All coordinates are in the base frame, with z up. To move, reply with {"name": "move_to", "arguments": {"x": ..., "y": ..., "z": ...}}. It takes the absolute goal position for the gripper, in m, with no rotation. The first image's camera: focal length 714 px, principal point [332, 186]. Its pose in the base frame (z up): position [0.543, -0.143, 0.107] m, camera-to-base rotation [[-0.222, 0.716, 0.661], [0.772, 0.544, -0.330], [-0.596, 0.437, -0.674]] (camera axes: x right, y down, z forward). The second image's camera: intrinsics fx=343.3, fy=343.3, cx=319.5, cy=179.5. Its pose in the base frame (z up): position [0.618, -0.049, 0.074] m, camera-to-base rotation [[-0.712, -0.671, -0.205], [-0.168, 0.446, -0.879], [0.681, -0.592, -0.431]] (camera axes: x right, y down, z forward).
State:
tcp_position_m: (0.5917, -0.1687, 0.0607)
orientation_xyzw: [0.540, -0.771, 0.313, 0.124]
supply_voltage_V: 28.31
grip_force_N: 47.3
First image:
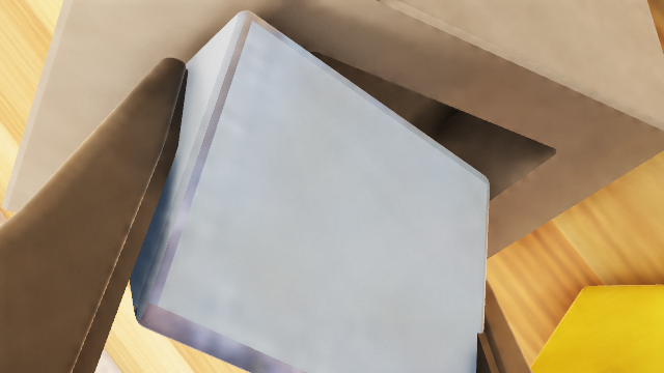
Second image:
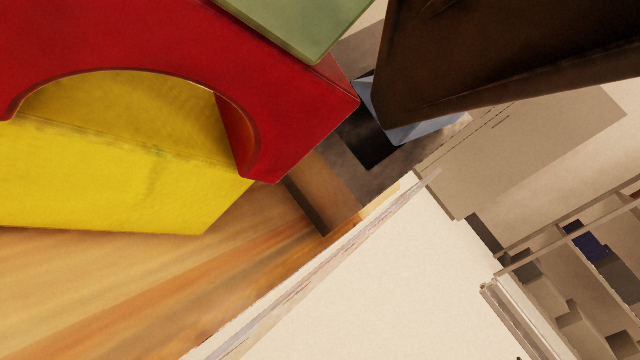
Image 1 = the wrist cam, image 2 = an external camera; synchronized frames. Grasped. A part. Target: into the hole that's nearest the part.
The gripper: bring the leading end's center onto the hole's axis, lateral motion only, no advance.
{"name": "move_to", "arguments": {"x": 0.5977, "y": -0.1620, "z": 0.0534}}
